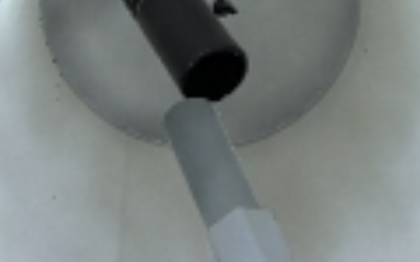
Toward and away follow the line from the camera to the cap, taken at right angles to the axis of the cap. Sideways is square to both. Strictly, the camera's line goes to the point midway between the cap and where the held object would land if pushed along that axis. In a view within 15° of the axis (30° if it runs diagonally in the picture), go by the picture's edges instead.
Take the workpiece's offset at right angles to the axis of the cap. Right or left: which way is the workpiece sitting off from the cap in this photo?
left
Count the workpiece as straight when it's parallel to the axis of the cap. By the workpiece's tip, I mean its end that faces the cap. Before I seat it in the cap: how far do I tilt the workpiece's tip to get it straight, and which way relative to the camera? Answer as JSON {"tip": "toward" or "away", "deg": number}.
{"tip": "toward", "deg": 6}
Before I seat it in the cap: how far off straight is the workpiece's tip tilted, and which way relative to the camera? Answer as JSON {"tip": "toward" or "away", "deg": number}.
{"tip": "away", "deg": 6}
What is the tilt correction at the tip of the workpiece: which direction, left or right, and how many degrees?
Left, 7°
